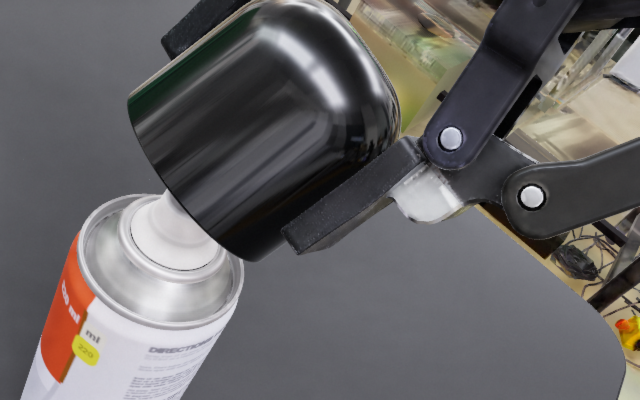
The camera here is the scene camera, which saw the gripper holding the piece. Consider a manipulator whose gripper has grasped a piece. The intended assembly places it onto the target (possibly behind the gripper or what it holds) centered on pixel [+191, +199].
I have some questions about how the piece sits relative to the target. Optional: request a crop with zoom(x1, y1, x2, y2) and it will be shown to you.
zoom(50, 0, 380, 330)
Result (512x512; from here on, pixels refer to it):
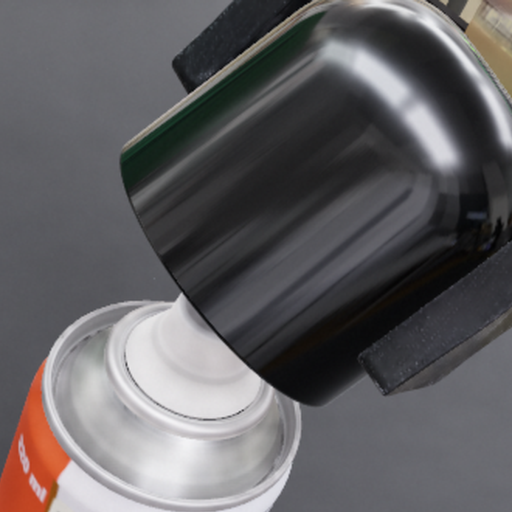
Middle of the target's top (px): [220, 309]
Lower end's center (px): [233, 273]
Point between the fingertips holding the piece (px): [286, 240]
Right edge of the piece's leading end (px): [332, 392]
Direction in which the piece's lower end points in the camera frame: [-0.81, 0.57, 0.16]
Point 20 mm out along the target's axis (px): [258, 228]
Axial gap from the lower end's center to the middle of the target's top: 15.1 mm
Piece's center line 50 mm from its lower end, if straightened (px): [355, 13]
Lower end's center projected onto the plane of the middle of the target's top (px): [205, 334]
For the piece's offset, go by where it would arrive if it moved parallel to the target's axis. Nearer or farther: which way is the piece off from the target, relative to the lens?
Nearer
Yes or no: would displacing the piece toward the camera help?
No
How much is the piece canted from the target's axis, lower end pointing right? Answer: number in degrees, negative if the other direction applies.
-27
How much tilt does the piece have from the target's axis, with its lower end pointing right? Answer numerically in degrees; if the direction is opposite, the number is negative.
-27
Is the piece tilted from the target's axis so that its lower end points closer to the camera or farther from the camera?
Closer
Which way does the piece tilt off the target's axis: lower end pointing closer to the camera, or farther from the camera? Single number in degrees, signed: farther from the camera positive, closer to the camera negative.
-22
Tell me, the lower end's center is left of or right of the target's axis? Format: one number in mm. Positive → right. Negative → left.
-0.5
